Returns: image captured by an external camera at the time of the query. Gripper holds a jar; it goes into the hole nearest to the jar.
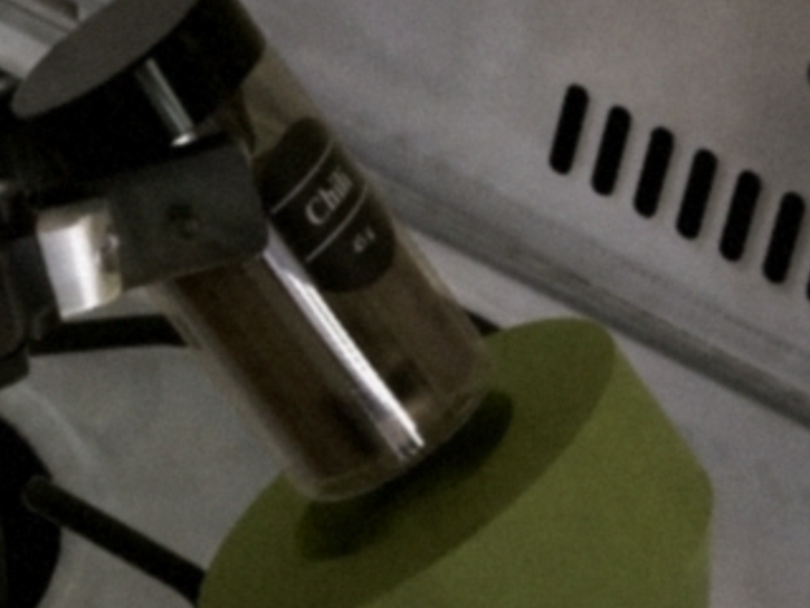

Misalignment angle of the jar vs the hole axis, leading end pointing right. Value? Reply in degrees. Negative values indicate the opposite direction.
0
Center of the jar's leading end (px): (400, 429)
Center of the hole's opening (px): (402, 474)
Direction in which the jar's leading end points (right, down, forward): [0.57, 0.76, 0.32]
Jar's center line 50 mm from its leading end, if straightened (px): (246, 215)
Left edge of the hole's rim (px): (295, 552)
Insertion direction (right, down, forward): [0.56, 0.76, 0.32]
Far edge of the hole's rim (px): (376, 438)
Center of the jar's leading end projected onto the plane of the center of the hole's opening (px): (432, 473)
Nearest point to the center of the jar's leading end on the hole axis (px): (370, 430)
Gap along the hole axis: 10.5 mm

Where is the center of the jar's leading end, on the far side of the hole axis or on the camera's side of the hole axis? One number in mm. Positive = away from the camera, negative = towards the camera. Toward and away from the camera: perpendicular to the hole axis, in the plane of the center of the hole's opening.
-8.9

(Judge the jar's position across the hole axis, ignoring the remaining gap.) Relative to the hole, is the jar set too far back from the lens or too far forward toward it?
Too far forward toward the lens, 8.9 mm.

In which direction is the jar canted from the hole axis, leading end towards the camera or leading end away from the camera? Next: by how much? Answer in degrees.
0°
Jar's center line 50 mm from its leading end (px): (244, 217)
